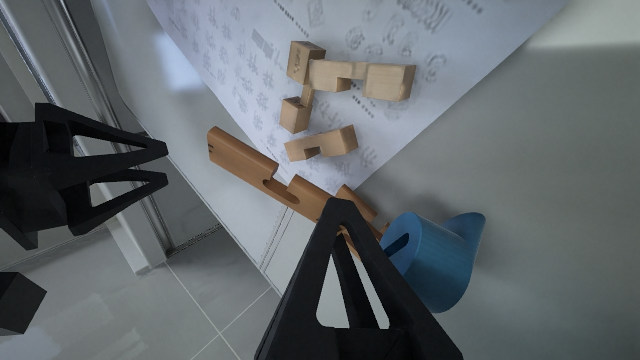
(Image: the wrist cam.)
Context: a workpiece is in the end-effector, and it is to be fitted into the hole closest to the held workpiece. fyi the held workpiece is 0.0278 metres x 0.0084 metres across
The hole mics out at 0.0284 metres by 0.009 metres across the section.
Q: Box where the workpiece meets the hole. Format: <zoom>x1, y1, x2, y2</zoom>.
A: <zoom>150, 70, 440, 360</zoom>
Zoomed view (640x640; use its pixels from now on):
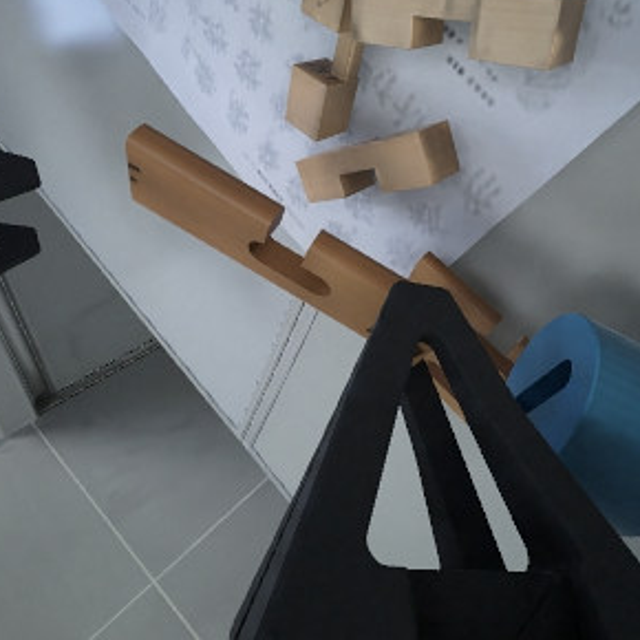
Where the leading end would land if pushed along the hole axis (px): (538, 393)
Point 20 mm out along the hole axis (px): (473, 358)
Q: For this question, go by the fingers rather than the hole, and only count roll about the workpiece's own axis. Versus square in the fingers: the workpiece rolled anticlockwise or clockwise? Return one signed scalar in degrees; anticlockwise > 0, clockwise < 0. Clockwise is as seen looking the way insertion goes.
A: -1.8
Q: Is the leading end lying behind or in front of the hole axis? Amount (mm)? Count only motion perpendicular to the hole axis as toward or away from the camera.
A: 0 mm
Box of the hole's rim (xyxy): [510, 359, 571, 421]
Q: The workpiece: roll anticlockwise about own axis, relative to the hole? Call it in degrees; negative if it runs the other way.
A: -8.1
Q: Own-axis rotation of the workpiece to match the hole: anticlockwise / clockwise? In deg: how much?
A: 8.1 deg anticlockwise
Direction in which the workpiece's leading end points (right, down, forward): [0.86, 0.51, 0.01]
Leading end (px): (434, 339)
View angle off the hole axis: 65.1 deg
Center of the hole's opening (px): (538, 392)
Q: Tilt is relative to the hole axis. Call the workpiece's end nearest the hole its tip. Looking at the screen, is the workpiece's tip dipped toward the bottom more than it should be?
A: Yes
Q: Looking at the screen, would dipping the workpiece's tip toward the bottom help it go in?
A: No
